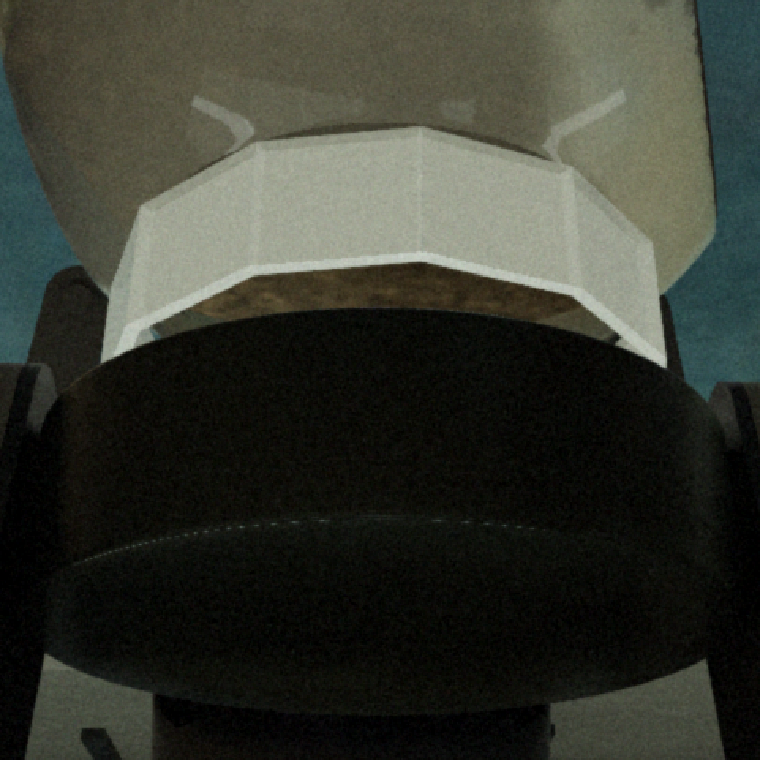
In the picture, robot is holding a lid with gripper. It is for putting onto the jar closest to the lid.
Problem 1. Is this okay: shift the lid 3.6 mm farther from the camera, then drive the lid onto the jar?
No. Swing the lid's tail end 3.7° closer to the camera, pivoting on its leading end. Then make that move, and guide it straight on.
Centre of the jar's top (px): (387, 418)
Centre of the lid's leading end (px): (387, 469)
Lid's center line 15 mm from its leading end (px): (385, 619)
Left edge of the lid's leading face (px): (49, 467)
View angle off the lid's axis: 67.5°
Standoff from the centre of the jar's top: 7.6 mm
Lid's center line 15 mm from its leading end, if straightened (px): (388, 616)
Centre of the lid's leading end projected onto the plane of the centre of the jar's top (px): (387, 401)
